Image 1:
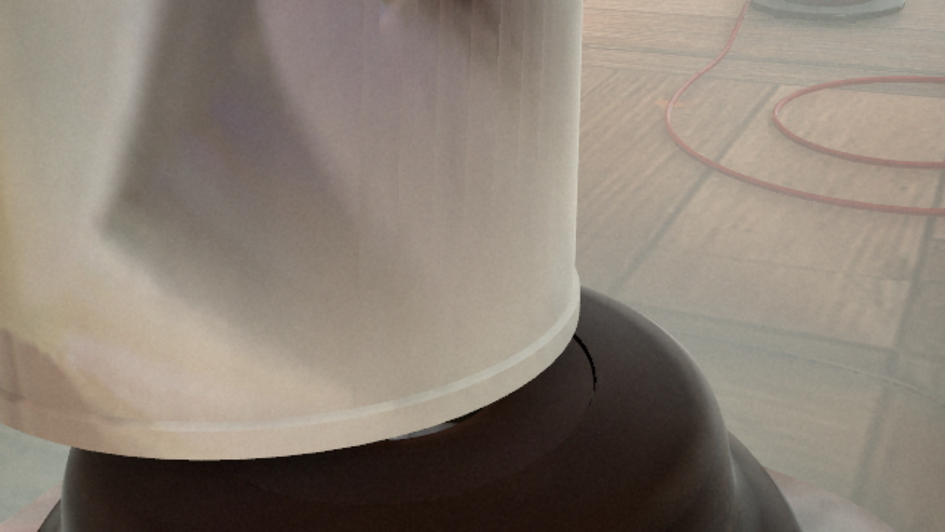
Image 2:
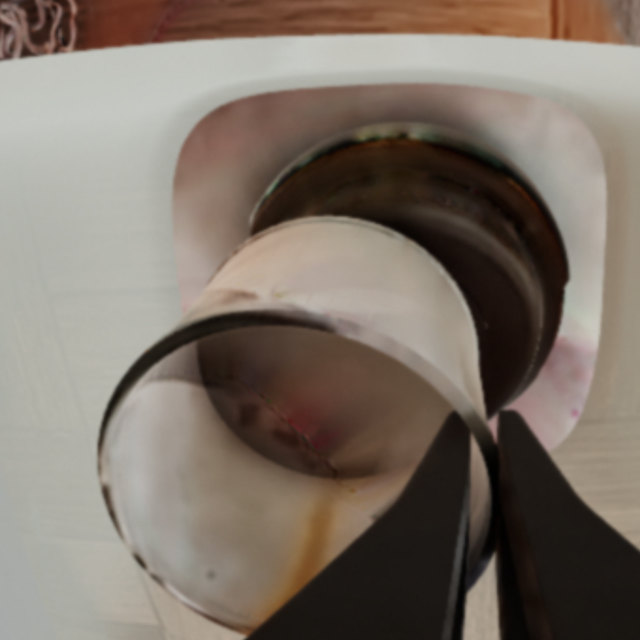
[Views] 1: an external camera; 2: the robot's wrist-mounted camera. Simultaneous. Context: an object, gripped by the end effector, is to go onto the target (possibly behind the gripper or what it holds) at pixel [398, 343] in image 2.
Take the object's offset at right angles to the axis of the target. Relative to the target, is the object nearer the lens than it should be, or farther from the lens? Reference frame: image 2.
Farther
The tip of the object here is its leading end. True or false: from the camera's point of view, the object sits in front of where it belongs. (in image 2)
False
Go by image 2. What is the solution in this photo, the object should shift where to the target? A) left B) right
B
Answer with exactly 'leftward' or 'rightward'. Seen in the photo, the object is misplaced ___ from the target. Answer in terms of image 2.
leftward
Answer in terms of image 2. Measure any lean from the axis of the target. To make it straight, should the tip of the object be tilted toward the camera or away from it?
The tip should be tilted 5° toward the camera.
